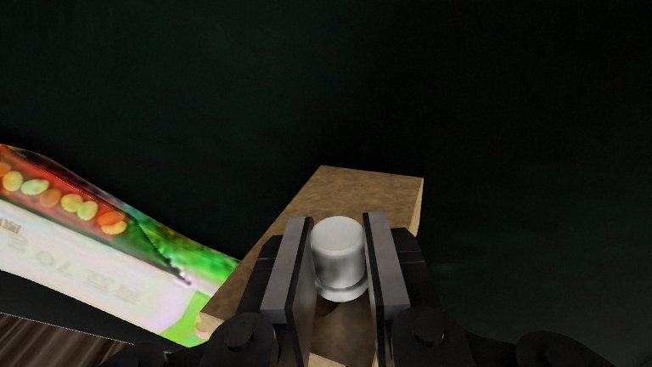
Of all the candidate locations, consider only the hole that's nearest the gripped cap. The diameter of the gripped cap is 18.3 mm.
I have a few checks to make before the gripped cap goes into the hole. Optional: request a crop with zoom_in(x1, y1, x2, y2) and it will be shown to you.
zoom_in(230, 167, 430, 367)
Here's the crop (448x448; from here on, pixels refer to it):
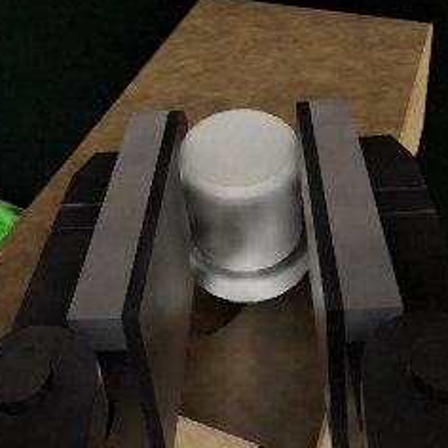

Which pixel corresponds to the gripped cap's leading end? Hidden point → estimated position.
(248, 244)

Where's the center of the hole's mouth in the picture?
(183, 277)

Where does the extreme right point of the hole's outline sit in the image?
(253, 267)

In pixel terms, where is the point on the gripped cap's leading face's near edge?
(258, 303)

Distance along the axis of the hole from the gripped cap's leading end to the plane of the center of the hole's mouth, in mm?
4 mm

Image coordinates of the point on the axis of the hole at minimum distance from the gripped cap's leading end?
(180, 259)

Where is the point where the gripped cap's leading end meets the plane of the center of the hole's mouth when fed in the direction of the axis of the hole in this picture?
(249, 262)

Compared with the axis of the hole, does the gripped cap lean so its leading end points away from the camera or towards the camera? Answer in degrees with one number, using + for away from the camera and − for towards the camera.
3

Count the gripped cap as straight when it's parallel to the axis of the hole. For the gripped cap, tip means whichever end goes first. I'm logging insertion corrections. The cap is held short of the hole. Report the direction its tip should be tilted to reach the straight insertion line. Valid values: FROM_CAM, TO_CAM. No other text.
TO_CAM

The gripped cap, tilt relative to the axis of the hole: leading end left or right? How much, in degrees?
1° right

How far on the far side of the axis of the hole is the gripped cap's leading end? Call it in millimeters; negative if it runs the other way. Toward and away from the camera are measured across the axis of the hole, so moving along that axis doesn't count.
1

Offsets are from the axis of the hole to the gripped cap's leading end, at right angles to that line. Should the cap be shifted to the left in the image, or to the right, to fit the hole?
It should be shifted to the left.
